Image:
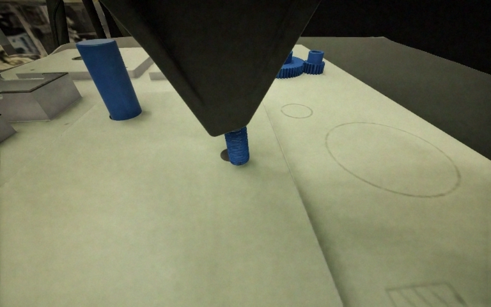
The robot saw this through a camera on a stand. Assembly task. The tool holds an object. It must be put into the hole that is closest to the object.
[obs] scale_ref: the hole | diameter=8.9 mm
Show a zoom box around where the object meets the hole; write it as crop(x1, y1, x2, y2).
crop(180, 110, 280, 210)
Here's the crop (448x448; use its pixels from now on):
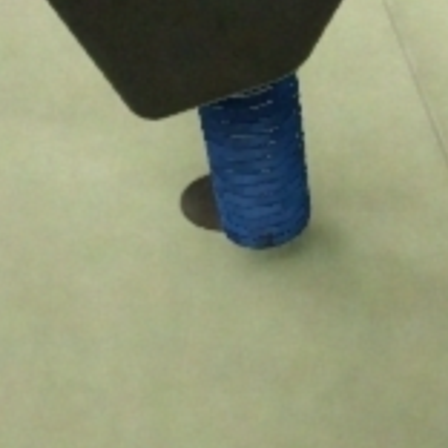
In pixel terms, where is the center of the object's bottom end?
(265, 216)
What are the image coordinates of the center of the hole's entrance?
(227, 198)
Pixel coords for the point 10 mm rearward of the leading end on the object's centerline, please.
(252, 132)
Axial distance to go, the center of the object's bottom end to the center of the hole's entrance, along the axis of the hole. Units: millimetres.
2 mm
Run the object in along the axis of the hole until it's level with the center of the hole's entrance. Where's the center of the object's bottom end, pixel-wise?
(266, 229)
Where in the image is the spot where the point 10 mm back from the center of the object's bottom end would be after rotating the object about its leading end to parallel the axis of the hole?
(263, 126)
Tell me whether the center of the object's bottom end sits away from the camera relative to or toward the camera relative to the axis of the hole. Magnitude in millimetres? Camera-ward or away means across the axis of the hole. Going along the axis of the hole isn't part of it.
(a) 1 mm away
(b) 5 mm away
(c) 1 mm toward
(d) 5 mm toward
d
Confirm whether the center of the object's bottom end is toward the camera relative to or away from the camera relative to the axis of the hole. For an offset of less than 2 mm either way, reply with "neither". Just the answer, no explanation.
Toward
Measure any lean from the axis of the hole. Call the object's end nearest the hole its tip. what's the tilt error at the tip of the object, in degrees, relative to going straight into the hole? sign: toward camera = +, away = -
-4.6°
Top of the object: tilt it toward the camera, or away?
Away
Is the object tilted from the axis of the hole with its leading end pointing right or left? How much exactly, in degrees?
Right, 5.3°
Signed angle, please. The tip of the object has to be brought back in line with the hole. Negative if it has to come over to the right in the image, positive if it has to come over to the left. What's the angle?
5.3°
